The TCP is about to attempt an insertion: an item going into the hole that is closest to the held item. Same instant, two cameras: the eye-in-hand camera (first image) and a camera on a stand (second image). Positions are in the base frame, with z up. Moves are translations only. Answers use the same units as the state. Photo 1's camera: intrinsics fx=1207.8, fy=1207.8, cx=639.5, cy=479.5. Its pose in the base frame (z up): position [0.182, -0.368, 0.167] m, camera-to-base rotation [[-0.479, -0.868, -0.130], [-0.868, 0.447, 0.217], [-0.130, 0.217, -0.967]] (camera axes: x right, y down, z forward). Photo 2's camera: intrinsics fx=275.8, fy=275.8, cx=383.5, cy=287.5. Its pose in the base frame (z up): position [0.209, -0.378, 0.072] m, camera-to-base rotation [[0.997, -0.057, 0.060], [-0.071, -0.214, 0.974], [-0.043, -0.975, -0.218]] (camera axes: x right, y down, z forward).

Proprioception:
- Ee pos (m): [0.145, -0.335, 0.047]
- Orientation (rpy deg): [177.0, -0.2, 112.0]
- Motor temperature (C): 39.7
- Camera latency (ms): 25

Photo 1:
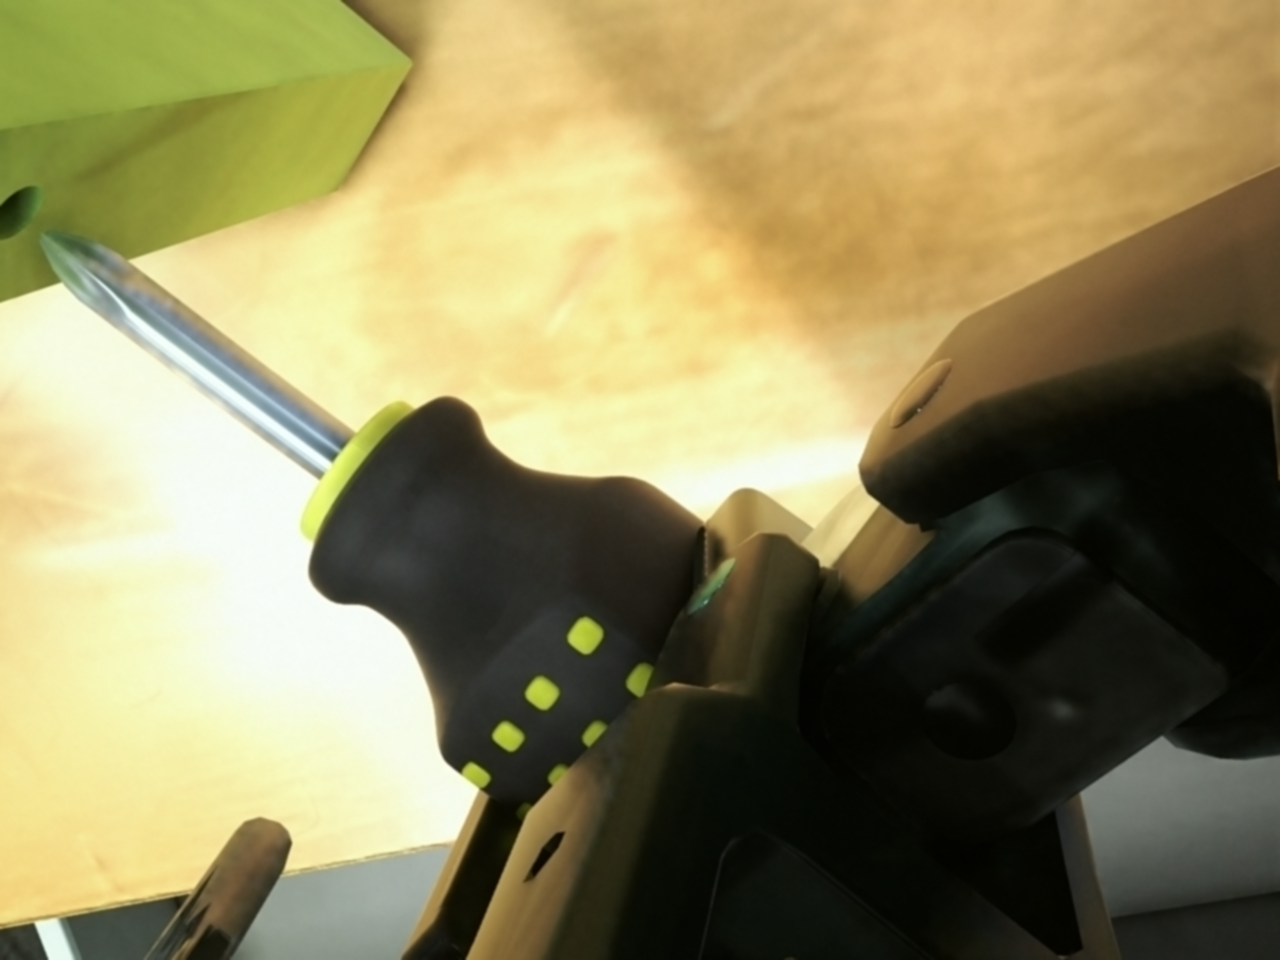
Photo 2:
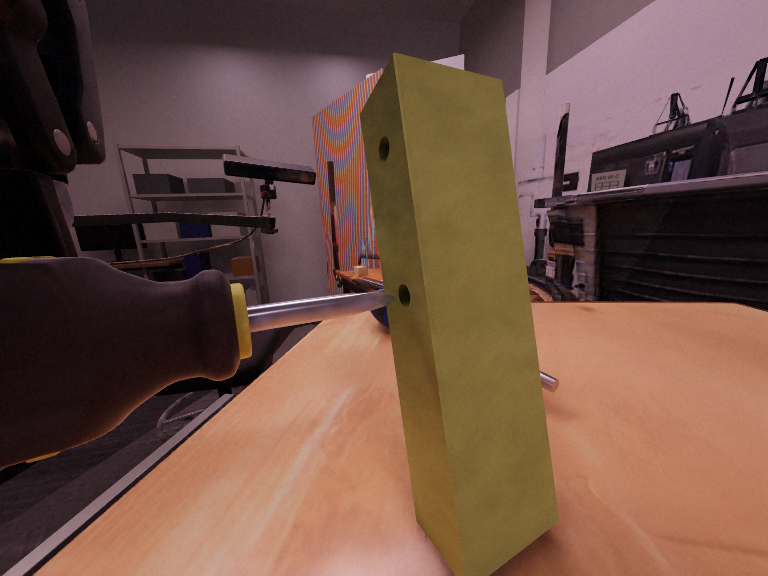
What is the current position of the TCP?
[0.145, -0.335, 0.047]
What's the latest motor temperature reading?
39.7 C
